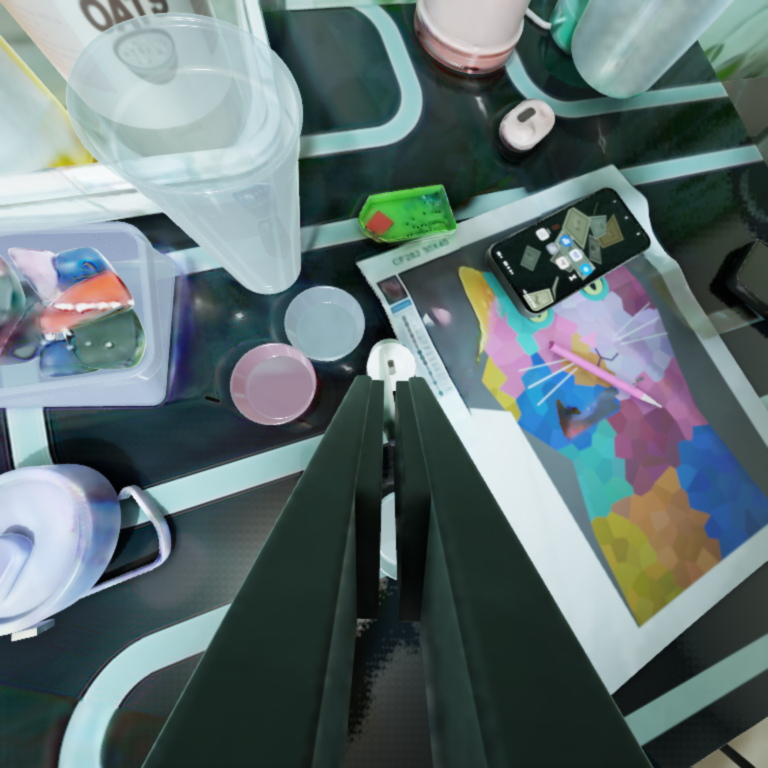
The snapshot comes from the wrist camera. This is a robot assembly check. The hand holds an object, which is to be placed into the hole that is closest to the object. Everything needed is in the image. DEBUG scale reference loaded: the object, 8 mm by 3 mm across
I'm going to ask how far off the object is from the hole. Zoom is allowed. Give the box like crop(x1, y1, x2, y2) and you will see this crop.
crop(350, 300, 450, 400)
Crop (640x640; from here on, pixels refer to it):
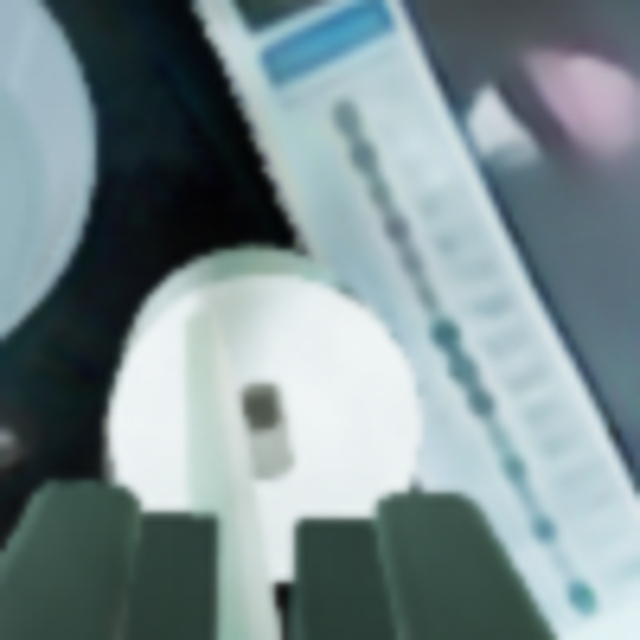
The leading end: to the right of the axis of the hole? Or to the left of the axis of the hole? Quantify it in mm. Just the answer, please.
5.1 mm left
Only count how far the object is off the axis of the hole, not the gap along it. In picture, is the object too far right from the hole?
No
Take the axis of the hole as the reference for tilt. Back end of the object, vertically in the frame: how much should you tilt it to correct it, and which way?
3°, up
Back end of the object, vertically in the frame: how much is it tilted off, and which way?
3°, down
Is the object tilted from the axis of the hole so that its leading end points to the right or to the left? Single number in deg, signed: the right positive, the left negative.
0
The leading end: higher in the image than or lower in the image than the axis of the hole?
Higher
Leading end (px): (210, 353)
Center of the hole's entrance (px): (265, 431)
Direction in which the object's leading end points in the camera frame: [-0.02, -0.26, 0.97]
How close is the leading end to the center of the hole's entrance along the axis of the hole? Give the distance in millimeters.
Can't tell exactly when looking along the axis: roughly 0 to 16 mm. A look from the side would settle it.
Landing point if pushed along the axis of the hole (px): (210, 352)
